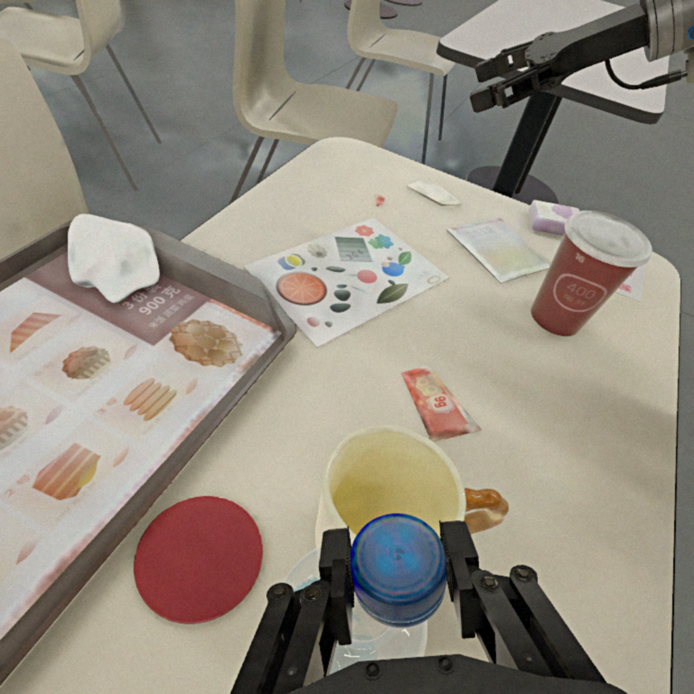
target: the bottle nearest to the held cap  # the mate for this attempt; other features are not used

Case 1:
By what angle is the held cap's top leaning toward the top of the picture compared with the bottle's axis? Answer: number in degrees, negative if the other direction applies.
10
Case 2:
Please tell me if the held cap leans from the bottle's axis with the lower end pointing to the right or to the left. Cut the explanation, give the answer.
right
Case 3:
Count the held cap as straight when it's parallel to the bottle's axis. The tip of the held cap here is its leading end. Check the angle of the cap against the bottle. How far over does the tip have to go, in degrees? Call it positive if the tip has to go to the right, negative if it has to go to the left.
-14°
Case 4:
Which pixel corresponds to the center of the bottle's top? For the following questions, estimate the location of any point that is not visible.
(370, 587)
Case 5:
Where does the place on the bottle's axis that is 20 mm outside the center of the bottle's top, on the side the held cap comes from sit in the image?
(381, 569)
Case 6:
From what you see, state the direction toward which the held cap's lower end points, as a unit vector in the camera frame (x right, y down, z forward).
[0.10, 0.78, 0.62]
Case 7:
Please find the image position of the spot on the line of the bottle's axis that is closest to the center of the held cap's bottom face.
(375, 578)
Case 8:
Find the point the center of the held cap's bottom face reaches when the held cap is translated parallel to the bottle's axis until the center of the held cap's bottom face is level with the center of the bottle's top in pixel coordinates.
(392, 588)
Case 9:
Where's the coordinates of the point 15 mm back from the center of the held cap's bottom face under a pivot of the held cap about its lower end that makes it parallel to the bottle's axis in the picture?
(409, 564)
